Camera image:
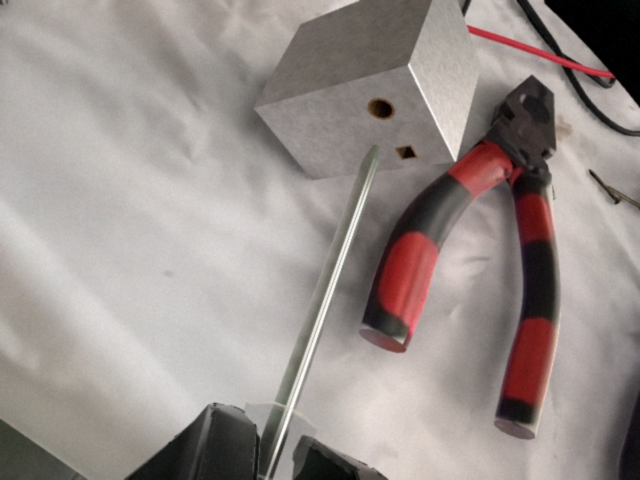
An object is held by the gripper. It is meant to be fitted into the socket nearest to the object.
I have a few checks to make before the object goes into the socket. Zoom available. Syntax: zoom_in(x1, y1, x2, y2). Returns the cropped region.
zoom_in(290, 50, 480, 240)
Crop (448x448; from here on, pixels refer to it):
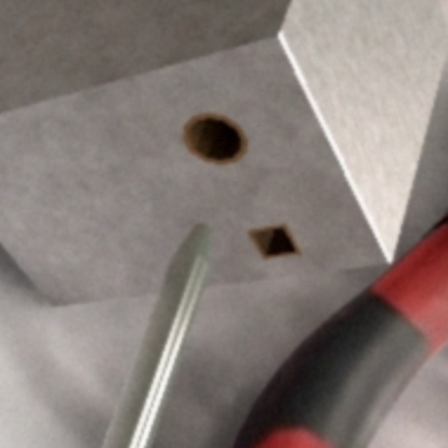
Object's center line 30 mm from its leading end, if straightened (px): [126, 431]

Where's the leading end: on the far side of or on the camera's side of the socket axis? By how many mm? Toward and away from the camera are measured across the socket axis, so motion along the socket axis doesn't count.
Camera's side, 2.8 mm

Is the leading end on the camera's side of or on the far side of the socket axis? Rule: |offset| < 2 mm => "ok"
Camera's side
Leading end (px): [202, 229]

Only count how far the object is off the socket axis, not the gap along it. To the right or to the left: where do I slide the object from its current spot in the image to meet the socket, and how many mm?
To the left, 2.6 mm
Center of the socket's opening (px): [214, 139]
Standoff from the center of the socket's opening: 17.3 mm
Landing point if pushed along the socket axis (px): [239, 131]

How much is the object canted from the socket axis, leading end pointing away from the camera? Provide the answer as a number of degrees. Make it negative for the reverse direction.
0
